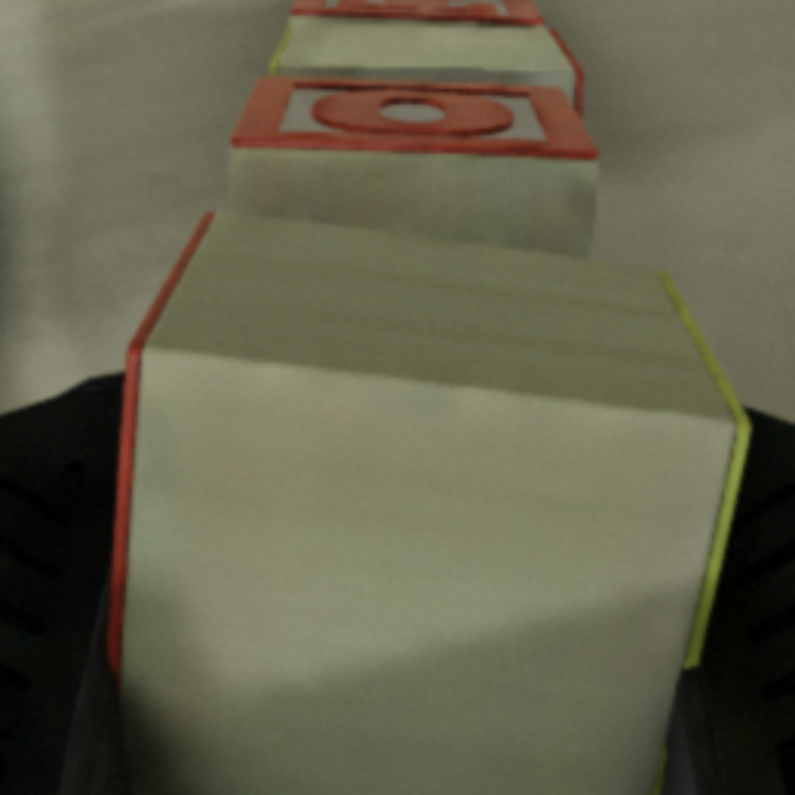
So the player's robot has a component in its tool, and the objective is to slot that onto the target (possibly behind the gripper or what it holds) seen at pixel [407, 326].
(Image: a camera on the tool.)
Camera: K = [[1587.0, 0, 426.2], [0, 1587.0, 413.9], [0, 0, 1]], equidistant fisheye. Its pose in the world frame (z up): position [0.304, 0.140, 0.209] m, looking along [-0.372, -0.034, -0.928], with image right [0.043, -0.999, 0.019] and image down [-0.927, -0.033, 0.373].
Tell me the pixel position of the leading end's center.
(408, 445)
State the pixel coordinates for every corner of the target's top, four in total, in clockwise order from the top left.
(227, 136), (601, 150), (573, 503), (226, 492)
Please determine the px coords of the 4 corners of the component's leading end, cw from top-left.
(206, 208), (666, 268), (591, 657), (171, 607)
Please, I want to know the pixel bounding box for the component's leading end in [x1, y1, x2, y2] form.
[171, 208, 666, 657]
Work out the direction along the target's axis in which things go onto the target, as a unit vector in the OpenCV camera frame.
[-0.02, -0.37, 0.93]
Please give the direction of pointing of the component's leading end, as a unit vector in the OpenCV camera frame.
[0.00, -0.35, 0.94]
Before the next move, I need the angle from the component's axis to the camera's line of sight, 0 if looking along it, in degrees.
21°
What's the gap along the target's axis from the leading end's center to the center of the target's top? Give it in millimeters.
22.9 mm
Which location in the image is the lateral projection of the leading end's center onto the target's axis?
(410, 436)
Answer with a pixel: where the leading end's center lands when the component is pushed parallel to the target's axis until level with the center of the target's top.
(406, 334)
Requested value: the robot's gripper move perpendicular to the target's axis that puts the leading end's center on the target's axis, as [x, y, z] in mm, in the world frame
[0.6, -0.1, 0.0]
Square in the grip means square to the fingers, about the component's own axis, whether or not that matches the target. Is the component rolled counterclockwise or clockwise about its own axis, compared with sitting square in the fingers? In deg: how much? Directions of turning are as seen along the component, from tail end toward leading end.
clockwise, 7°
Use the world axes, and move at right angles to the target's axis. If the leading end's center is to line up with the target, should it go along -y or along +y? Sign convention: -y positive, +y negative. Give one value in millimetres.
0.1
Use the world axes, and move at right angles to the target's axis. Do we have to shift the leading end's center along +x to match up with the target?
yes
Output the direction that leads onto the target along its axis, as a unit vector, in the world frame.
[0.00, 0.00, -1.00]
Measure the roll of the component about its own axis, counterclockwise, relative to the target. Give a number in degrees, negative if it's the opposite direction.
-5
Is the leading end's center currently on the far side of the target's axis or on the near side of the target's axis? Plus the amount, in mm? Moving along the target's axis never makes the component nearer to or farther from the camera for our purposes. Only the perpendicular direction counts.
far side, 0.6 mm
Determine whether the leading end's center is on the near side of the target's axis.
no
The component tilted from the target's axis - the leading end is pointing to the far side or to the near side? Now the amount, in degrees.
far side, 2°
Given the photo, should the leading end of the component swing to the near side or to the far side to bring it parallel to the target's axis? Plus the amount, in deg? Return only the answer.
near side, 2°
